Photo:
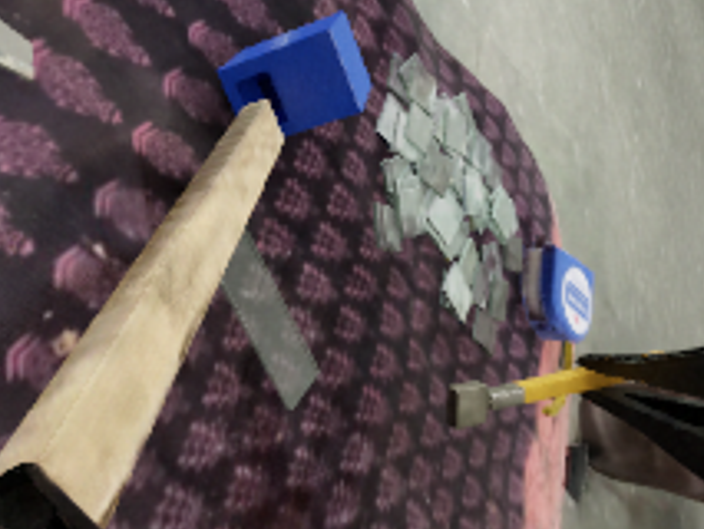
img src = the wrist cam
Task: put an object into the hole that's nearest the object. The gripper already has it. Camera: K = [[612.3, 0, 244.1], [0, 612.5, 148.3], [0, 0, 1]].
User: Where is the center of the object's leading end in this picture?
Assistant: [264, 123]
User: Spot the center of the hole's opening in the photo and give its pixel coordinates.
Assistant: [261, 101]
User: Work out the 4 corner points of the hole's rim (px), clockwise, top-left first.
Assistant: [234, 82], [267, 70], [289, 121], [256, 132]
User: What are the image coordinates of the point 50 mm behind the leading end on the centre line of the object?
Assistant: [233, 176]
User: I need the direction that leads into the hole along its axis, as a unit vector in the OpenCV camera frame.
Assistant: [0.27, -0.36, 0.89]
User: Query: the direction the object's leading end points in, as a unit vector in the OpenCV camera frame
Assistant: [0.23, -0.39, 0.89]
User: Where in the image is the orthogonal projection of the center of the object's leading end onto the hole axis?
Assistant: [250, 115]
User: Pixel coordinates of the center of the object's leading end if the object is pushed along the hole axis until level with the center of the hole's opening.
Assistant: [274, 109]
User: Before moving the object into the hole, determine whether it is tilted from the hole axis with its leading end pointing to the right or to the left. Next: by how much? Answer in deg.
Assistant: Left, 2 degrees
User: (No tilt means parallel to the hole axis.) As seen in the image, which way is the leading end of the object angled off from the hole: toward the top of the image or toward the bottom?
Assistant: top
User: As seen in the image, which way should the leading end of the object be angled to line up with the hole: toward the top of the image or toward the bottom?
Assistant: bottom
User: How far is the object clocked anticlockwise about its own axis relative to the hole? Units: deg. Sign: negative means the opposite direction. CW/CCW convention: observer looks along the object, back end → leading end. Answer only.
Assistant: -2
